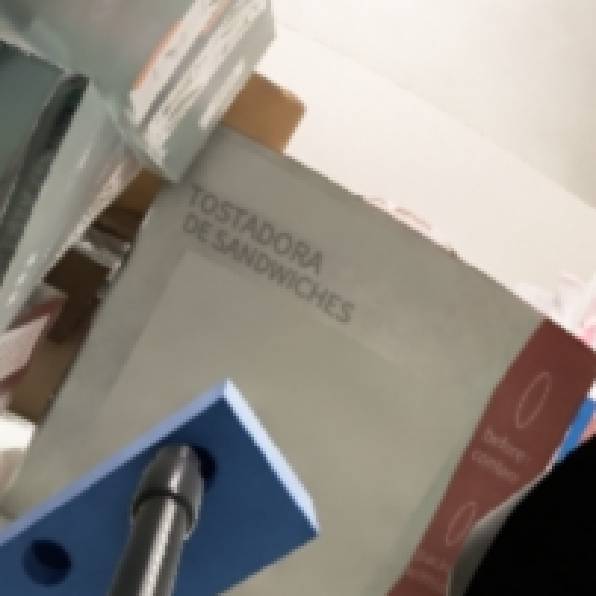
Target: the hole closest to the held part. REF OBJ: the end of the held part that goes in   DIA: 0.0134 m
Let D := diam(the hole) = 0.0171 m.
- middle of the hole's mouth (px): (189, 470)
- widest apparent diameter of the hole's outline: 54 px
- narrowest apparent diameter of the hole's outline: 52 px
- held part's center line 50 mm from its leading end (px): (156, 536)
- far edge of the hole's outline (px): (181, 495)
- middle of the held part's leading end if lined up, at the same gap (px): (189, 472)
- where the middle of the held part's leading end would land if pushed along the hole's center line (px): (178, 461)
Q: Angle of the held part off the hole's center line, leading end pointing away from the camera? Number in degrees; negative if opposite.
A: -7
